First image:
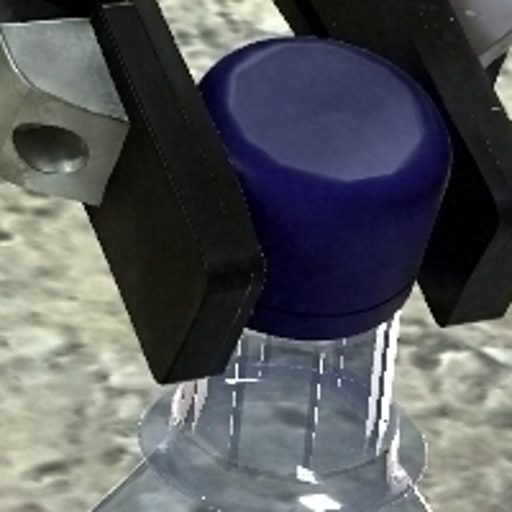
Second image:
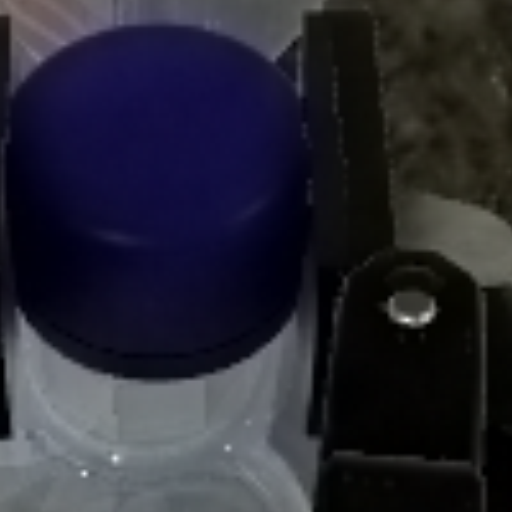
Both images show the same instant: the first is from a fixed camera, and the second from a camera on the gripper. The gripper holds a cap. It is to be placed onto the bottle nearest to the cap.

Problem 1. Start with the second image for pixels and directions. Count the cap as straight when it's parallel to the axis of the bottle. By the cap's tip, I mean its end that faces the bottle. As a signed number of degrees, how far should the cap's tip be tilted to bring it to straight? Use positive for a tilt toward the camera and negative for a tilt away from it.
-16°
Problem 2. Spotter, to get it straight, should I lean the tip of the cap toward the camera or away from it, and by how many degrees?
Away from the camera, 16°
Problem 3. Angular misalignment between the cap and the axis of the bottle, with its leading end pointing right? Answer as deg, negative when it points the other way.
0
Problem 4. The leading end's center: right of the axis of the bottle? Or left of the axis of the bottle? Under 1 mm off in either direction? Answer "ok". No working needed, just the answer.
Right
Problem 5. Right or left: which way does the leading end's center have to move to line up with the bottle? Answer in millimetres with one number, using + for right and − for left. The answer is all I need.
-2
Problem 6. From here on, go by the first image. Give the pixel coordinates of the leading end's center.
[286, 248]
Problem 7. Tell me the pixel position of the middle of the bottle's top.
[298, 296]
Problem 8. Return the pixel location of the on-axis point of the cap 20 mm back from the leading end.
[326, 116]
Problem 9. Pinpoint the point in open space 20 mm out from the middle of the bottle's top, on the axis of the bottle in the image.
[314, 138]
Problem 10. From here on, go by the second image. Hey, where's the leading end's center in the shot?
[158, 261]
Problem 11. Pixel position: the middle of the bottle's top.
[141, 281]
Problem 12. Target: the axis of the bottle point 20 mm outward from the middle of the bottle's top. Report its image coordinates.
[137, 198]
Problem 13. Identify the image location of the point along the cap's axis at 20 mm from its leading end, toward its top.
[154, 122]
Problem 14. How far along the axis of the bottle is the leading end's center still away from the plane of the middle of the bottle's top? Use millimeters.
6 mm
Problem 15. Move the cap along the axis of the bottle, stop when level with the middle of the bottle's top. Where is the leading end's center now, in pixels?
[159, 285]
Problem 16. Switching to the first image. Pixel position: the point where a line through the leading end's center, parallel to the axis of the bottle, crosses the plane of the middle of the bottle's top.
[281, 297]
